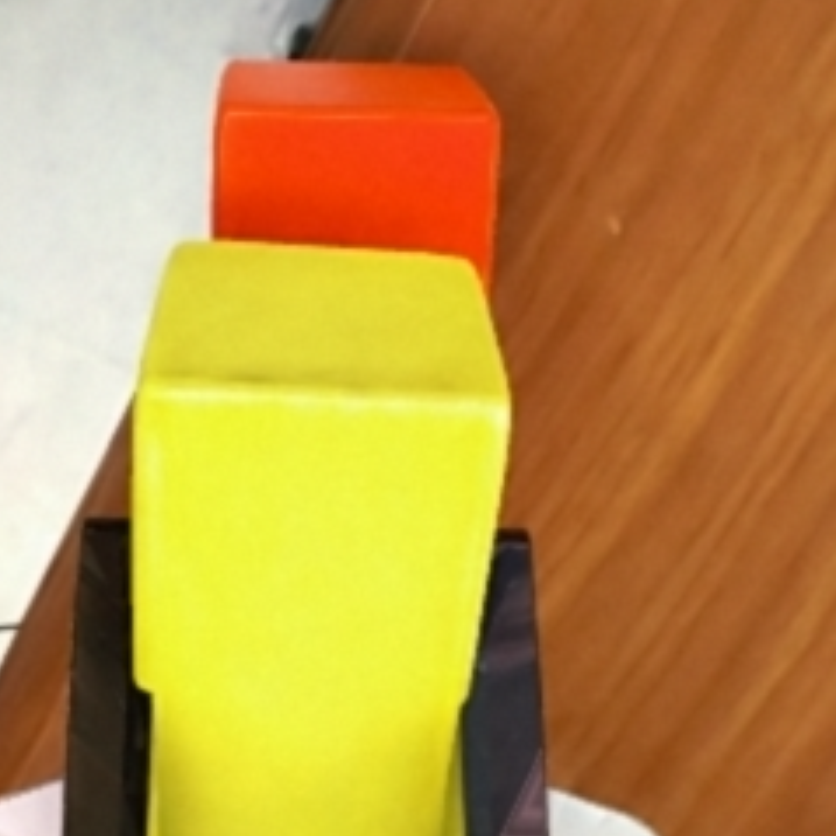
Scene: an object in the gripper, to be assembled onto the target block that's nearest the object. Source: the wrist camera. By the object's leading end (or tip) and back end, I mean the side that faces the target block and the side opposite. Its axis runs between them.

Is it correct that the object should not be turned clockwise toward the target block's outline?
Yes
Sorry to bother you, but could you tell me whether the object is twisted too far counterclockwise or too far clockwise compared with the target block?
Clockwise
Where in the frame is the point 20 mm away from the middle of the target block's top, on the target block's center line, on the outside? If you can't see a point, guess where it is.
(357, 470)
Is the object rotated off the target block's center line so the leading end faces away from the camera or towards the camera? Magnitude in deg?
5° towards
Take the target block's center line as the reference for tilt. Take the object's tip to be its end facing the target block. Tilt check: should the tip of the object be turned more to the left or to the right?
left
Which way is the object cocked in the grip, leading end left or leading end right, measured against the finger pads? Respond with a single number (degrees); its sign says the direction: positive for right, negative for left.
1
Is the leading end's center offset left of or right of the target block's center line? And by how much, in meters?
0.0055 m left
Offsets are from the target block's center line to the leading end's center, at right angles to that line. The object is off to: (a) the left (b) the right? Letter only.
a
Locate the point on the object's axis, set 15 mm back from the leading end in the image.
(304, 596)
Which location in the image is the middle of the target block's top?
(345, 385)
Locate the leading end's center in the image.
(304, 509)
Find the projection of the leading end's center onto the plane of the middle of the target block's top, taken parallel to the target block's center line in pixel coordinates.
(302, 472)
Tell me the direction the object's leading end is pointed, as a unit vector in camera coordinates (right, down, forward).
[-0.04, -0.31, 0.95]
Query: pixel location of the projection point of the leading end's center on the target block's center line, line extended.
(350, 418)
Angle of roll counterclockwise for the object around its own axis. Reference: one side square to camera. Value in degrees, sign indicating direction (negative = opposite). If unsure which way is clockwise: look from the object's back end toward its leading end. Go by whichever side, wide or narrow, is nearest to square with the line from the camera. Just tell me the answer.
-4
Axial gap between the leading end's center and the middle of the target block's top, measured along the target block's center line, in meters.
0.0085 m
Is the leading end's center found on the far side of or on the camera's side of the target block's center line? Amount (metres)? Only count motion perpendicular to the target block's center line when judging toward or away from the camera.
0.0100 m to the far side
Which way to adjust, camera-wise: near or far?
Near.
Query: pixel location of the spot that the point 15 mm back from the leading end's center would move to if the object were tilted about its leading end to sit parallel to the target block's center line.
(308, 585)
